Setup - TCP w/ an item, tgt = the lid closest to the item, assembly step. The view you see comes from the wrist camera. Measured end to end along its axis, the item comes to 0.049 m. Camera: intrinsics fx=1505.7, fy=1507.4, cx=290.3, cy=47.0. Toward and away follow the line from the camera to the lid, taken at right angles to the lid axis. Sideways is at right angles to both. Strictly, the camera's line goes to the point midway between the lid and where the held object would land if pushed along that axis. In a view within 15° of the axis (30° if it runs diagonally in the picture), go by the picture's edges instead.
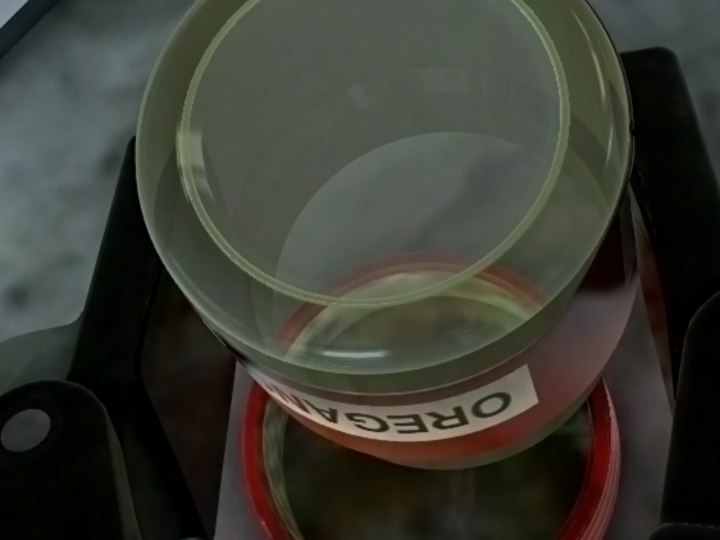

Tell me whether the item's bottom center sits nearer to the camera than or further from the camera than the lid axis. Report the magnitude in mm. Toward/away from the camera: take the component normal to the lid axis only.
Further, 9.0 mm
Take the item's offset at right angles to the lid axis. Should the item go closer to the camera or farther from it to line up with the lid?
Closer
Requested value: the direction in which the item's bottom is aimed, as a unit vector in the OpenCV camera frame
[0.22, 0.46, 0.86]
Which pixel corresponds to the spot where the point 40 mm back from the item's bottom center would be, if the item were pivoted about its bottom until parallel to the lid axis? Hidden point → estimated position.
(372, 151)
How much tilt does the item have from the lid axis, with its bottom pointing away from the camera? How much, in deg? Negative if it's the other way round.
1
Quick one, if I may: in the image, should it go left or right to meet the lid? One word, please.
left
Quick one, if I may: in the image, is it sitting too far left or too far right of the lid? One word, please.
right
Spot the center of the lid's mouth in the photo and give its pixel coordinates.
(420, 426)
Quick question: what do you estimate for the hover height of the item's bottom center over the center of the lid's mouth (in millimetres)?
9.9 mm
